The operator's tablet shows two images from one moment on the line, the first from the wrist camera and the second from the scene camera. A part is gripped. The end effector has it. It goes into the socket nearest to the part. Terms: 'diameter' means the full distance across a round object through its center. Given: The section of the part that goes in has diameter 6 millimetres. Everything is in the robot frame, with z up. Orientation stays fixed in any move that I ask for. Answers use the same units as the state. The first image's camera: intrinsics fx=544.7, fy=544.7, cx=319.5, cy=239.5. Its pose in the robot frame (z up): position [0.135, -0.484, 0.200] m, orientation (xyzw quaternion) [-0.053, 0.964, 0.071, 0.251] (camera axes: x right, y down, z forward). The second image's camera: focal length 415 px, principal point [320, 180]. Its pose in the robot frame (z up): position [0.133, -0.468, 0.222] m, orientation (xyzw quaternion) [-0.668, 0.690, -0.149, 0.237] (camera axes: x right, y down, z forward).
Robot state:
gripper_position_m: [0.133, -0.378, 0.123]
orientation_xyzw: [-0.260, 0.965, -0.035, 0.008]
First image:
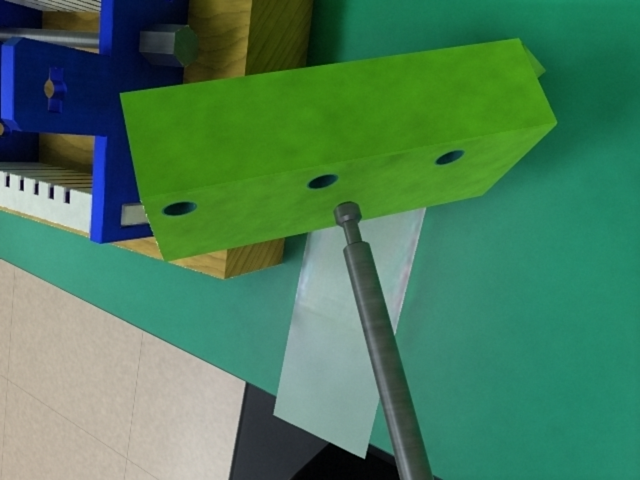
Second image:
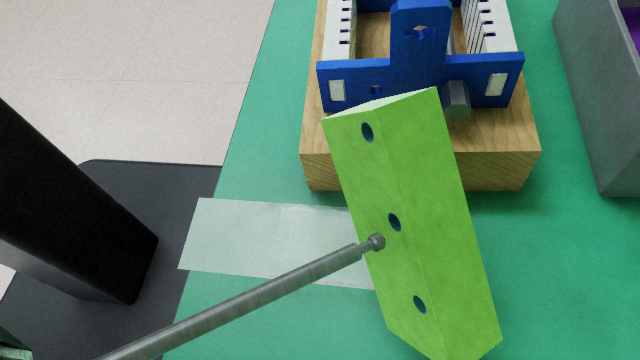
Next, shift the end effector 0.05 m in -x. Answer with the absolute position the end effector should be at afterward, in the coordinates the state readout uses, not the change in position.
[0.083, -0.378, 0.123]
